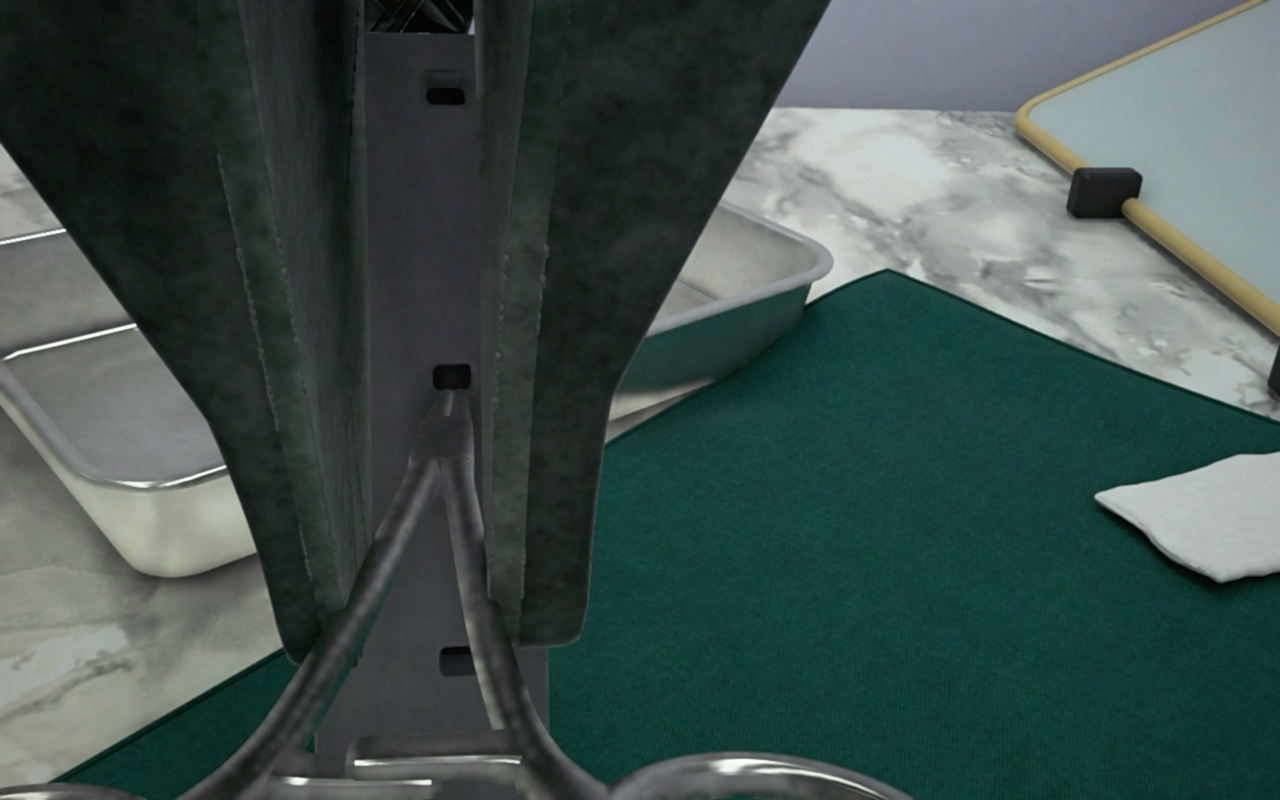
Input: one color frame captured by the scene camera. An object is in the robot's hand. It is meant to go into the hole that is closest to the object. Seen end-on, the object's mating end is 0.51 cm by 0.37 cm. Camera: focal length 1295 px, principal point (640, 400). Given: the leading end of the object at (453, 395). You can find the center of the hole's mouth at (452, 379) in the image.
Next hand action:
Swing the object's rear end 3.2° to the right and 10.1° toward the top of the picture, pivoting on its leading end. Shift the object 2 mm toward the top of the picture. Then guide it straight in.
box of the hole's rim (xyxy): [431, 363, 473, 395]
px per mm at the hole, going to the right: 7.2
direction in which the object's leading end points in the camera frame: [-0.10, -0.24, 0.97]

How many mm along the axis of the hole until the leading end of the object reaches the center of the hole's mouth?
Hard to tell from nearly end-on: about 0 to 14 mm. A look from the side would settle it.
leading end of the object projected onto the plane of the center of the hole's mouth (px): (453, 394)
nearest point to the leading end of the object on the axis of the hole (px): (453, 380)
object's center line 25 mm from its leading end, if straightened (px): (456, 408)
